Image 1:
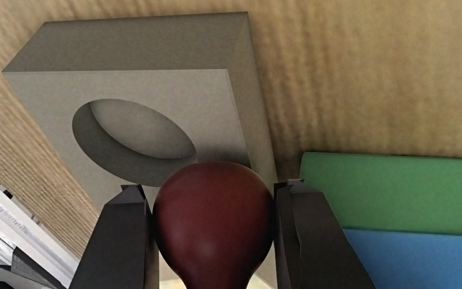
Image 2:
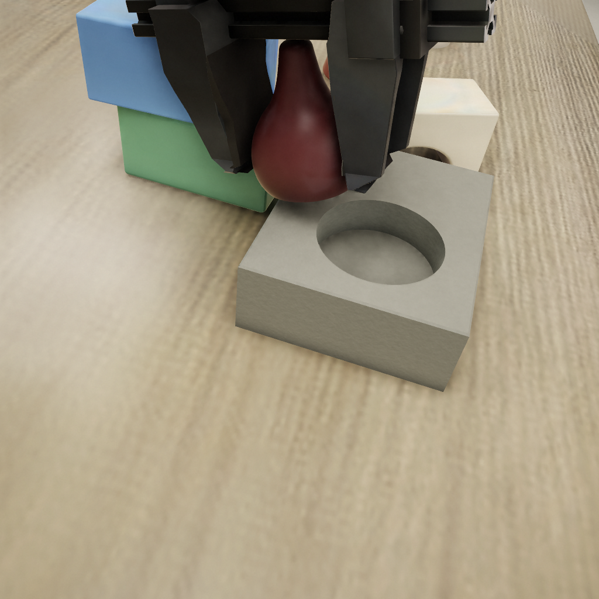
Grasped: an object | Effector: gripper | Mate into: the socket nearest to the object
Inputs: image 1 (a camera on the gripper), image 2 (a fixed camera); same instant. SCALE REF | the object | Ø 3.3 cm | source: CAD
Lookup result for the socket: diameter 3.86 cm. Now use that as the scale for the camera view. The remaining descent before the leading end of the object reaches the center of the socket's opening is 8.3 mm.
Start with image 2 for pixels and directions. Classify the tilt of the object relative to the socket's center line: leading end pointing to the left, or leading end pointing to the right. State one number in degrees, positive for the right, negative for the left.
14

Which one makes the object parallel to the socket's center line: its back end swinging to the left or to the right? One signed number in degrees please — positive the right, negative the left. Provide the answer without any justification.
14

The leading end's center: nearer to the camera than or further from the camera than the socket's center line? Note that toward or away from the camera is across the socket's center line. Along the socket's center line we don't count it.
further

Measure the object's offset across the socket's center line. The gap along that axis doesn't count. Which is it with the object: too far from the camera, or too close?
Too far from the camera, 10.6 mm.

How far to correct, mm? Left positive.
-23.9 mm

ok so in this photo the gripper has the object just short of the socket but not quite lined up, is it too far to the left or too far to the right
too far to the left

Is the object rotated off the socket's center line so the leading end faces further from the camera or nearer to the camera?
nearer

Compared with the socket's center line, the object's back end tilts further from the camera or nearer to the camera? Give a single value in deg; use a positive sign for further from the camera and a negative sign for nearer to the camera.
7
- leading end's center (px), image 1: (213, 190)
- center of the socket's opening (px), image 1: (134, 147)
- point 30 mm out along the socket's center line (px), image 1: (92, 235)
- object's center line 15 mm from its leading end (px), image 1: (215, 239)
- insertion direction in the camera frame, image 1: [0.22, -0.74, 0.64]
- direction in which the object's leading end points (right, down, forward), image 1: [-0.05, -0.78, 0.62]
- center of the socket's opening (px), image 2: (380, 239)
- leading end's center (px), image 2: (310, 181)
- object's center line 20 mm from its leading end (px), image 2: (303, 115)
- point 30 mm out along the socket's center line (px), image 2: (404, 151)
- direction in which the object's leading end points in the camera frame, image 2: [0.11, 0.80, 0.59]
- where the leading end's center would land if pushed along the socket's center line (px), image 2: (307, 203)
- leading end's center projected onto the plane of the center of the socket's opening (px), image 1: (220, 167)
